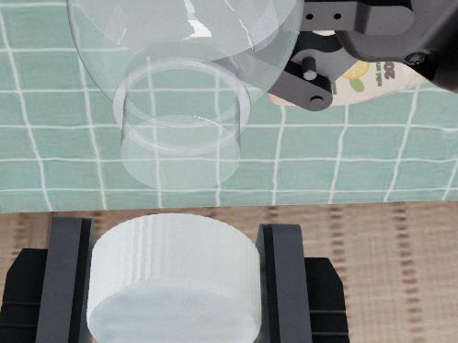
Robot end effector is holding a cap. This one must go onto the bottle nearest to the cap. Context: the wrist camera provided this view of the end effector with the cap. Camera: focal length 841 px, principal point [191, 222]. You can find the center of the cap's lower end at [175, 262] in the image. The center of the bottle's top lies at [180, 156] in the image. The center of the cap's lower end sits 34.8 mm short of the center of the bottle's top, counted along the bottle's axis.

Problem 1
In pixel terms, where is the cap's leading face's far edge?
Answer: [174, 306]
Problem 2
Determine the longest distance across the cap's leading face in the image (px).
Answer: 169 px
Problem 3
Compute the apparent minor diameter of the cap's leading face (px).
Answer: 94 px
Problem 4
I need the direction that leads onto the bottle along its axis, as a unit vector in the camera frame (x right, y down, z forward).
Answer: [0.01, -0.82, 0.58]
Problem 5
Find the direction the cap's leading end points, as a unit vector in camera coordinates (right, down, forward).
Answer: [0.02, -0.80, 0.59]
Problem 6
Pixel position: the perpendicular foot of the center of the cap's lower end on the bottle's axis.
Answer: [176, 296]
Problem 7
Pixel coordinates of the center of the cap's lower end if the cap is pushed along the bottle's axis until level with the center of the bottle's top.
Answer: [179, 118]
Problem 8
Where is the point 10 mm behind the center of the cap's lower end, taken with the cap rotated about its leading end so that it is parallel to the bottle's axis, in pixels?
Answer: [174, 311]
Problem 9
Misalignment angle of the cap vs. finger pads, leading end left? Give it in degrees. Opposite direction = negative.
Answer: -1
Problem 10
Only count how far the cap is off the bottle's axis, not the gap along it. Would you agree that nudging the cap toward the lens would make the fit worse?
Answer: Yes
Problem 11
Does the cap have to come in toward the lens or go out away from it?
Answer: out
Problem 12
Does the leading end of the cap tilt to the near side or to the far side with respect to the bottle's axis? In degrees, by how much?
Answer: far side, 1°
